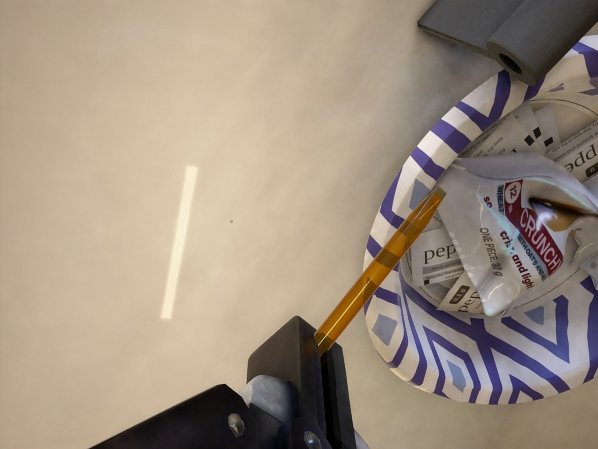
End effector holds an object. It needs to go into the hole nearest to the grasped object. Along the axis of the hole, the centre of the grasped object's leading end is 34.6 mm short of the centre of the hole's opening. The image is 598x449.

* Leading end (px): [442, 189]
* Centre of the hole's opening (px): [510, 63]
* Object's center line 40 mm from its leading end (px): [348, 306]
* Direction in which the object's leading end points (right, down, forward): [0.62, -0.78, 0.00]
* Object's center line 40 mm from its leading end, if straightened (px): [340, 293]
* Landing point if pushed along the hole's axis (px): [540, 89]

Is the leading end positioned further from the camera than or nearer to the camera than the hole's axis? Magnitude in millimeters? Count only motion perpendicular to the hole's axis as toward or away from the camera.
Nearer, 0.1 mm

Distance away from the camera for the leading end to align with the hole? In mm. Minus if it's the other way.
0.1

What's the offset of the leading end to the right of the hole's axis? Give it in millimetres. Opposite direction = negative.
10.0

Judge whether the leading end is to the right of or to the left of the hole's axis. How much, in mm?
Right, 10.0 mm

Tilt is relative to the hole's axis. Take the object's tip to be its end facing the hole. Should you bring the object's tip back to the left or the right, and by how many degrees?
The right, 5°

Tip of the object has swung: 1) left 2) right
1

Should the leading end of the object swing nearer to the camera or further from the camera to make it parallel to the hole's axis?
Nearer

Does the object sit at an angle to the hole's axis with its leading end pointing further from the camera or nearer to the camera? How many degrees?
Further, 12°
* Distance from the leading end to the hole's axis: 10.0 mm
